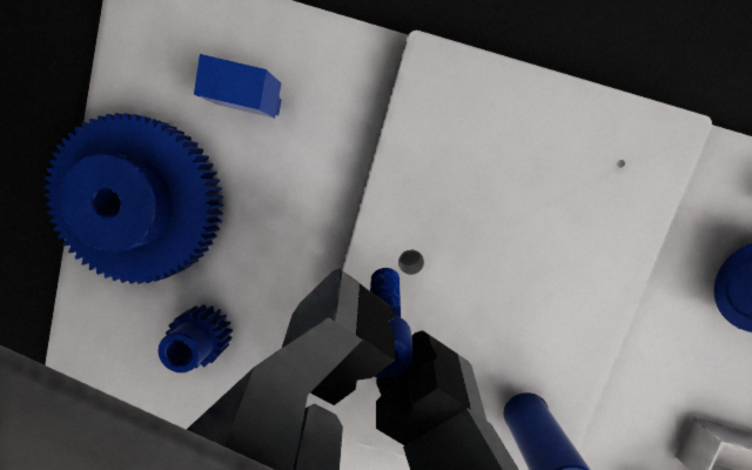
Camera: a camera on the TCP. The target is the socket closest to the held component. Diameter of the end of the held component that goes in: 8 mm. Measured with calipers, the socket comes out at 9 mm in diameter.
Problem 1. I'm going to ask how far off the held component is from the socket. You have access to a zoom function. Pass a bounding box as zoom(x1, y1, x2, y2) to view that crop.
zoom(340, 200, 470, 330)
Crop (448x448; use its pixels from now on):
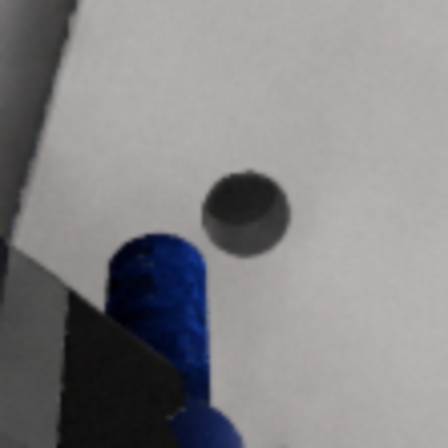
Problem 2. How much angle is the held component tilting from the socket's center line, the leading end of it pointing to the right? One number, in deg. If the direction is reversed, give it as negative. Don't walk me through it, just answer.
0.2
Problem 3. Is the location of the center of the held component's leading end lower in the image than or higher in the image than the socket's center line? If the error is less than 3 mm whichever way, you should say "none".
none
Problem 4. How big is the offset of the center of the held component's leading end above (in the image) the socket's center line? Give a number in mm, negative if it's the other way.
1.7
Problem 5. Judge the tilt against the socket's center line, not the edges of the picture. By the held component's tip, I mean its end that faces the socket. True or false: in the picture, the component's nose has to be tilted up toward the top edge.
False
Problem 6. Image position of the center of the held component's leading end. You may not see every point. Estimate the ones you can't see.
[157, 270]
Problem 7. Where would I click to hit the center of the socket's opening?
[245, 214]
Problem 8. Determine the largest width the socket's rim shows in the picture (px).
87
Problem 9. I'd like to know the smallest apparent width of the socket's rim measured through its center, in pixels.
83
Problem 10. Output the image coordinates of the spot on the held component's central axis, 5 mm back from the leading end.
[156, 310]
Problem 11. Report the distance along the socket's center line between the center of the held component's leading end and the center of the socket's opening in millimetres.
Hard to tell from nearly end-on: about 21 to 36 mm. A side view would help.
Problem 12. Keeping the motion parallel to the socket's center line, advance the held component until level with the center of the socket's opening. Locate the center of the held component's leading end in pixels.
[158, 197]
